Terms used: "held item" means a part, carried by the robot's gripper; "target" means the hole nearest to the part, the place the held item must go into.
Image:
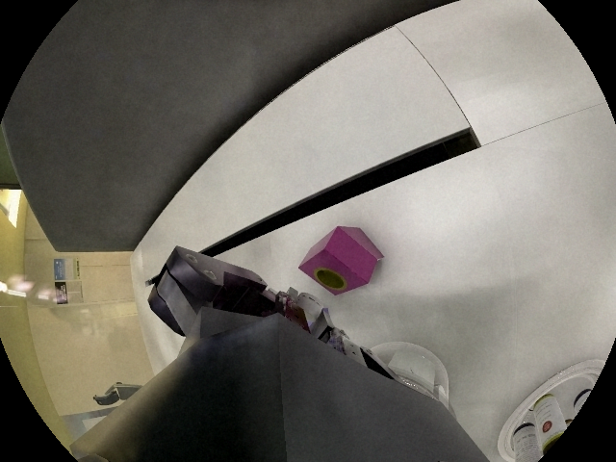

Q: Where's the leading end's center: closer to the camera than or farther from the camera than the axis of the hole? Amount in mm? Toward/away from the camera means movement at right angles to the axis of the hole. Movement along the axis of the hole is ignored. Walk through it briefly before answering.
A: Leading end at (311, 300), hole at (330, 279)
Gap along the axis ≈ 20.2 mm
Pushed straight in, it lands at (322, 280)
Its miss has a component of 4.2 px farther from the camera
Scale that way ≈ 0.59 px/mm
Offset = 4.2 / 0.59 = 7.1 mm
Answer: farther, 7.1 mm

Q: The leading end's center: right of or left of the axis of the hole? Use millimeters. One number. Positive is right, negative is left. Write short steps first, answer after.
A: Leading end at (311, 300), hole at (330, 279)
Gap along the axis ≈ 20.2 mm
Pushed straight in, it lands at (322, 280)
Its miss has a component of 6.5 px left
Scale that way ≈ 1.25 px/mm
Offset = 6.5 / 1.25 = 5.2 mm
Answer: -5.2
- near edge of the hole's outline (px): (333, 273)
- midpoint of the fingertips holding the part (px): (303, 312)
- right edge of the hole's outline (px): (343, 286)
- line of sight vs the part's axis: 67°
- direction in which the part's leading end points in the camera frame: [0.46, -0.64, 0.61]
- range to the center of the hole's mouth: 17.7 cm
